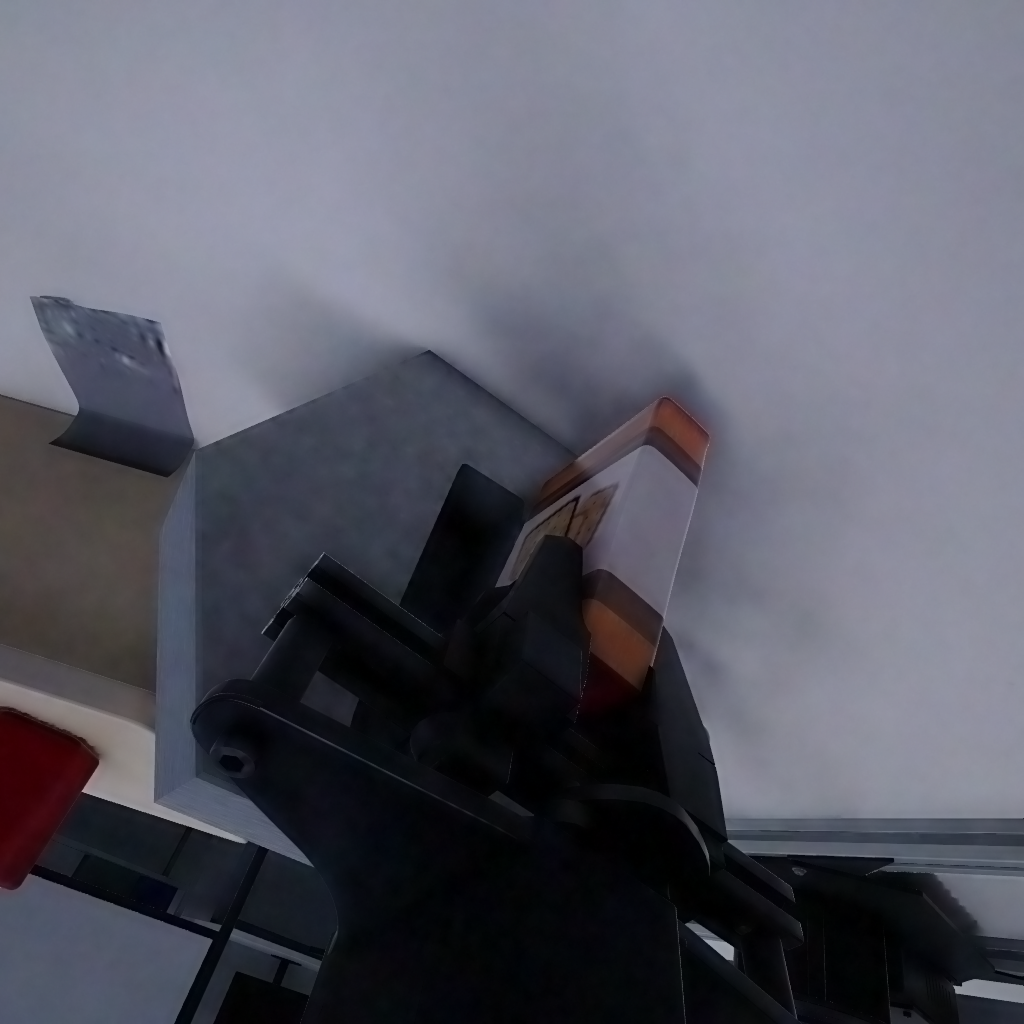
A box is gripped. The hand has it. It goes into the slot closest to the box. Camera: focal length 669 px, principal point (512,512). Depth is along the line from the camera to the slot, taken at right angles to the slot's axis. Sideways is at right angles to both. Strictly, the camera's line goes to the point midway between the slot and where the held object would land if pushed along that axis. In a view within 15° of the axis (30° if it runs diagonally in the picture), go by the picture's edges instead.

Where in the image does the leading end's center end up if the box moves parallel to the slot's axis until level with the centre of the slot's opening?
(520,598)
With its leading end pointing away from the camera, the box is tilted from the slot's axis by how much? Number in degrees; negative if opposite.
0
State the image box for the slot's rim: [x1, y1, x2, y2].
[343, 458, 527, 779]
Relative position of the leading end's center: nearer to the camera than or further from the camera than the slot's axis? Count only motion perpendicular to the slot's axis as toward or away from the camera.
Further
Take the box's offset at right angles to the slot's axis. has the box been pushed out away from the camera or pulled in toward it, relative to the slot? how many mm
pushed out away from the camera, 18.6 mm
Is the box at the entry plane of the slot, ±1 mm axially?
Yes
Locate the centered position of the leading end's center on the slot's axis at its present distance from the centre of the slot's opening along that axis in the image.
(452,597)
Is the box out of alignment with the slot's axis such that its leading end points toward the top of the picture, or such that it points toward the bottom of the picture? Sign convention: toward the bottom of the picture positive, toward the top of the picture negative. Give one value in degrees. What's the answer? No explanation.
0
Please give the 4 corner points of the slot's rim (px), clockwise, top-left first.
(461,458), (527,502), (437,779), (343,734)
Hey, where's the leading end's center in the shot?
(521,597)
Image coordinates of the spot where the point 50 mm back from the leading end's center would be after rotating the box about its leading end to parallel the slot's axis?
(659,518)
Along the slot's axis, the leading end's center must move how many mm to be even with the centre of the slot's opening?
0.6 mm
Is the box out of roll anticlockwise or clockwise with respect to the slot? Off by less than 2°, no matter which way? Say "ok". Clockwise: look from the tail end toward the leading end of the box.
Clockwise
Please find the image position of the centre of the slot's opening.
(451,598)
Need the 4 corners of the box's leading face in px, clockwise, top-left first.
(542,483), (584,518), (494,745), (435,705)
